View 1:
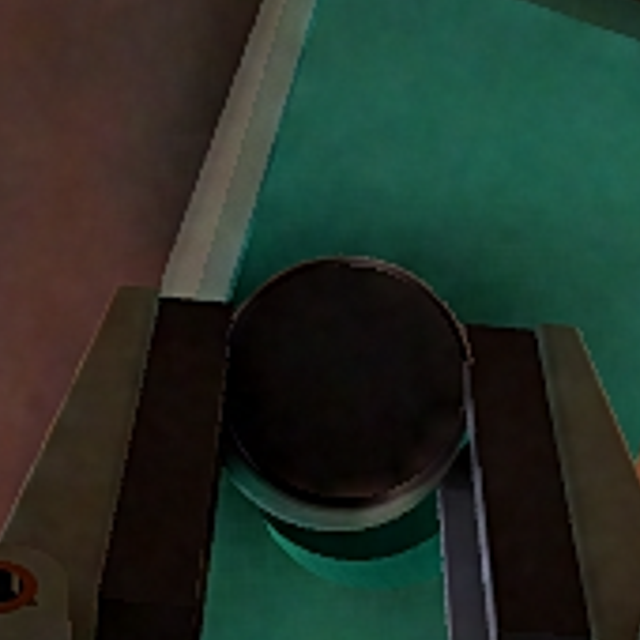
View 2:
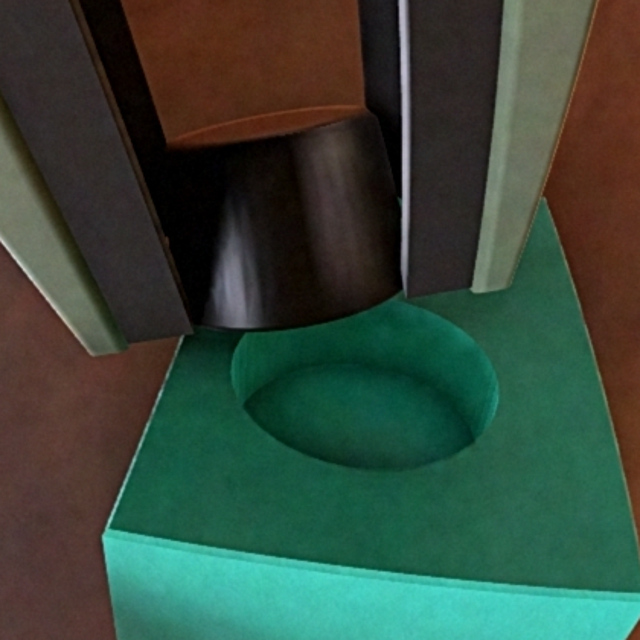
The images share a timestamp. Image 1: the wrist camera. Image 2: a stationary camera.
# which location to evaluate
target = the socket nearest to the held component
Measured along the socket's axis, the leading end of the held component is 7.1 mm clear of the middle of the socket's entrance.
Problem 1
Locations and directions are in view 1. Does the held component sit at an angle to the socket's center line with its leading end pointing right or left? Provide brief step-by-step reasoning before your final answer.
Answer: Leading end at [336, 398]
10 mm back along its center line: [341, 389]
If it were straight, that would be at [357, 417]
The difference has a component of 14.3 px left
At about 9.46 px/mm, that's 14.3 / 9.46 = 1.5 mm
Its back end leans asin(1.5 / 10) = 9° that way, so its leading end points right
Final answer: right
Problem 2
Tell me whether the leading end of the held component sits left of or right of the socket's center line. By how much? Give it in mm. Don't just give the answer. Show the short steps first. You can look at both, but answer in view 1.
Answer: Leading end at [336, 398], socket at [388, 455]
Gap along the axis ≈ 7.1 mm
Pushed straight in, it lands at [323, 386]
Its miss has a component of 64.4 px left
Scale that way ≈ 8.58 px/mm
Offset = 64.4 / 8.58 = 7.5 mm
Final answer: left, 7.5 mm
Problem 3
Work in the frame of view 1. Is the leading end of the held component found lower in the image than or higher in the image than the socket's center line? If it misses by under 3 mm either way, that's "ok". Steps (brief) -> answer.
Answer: Leading end at [336, 398], socket at [388, 455]
Gap along the axis ≈ 7.1 mm
Pushed straight in, it lands at [323, 386]
Its miss has a component of 72.2 px up in the image
Scale that way ≈ 8.6 px/mm
Offset = 72.2 / 8.6 = 8.4 mm
Final answer: higher
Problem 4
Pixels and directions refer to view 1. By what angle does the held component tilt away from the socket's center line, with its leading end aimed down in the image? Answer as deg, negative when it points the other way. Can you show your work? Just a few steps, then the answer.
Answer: Leading end at [336, 398]
10 mm back along its center line: [341, 389]
If it were straight, that would be at [357, 417]
The difference has a component of 27.3 px up in the image
At about 9.49 px/mm, that's 27.3 / 9.49 = 2.9 mm
Its back end leans asin(2.9 / 10) = 17° that way, so its leading end points down in the image
Final answer: 17
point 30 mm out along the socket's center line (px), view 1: [461, 523]
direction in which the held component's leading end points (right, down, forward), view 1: [-0.07, 0.13, 0.99]
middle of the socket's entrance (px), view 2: [366, 371]
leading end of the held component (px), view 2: [294, 286]
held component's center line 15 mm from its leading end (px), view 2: [273, 163]
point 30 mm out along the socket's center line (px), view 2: [395, 132]
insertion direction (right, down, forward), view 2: [0.05, 0.83, 0.55]
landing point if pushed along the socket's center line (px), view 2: [291, 333]
